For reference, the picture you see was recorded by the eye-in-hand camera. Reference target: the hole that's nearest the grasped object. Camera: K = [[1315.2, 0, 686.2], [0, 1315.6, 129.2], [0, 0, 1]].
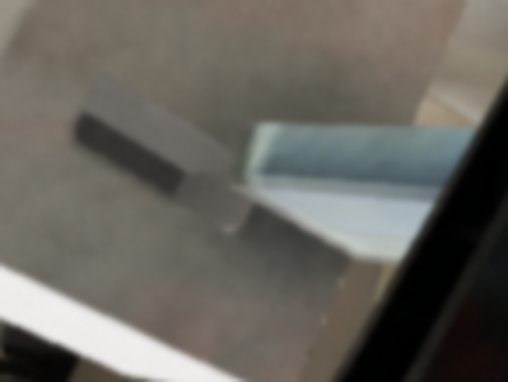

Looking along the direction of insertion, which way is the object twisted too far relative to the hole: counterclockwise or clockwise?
counterclockwise
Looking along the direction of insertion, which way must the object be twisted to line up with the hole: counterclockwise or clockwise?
clockwise
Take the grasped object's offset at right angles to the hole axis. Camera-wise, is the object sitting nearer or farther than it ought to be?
farther
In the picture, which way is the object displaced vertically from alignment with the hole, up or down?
Down
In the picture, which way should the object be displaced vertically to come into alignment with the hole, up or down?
Up
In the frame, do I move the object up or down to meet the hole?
up
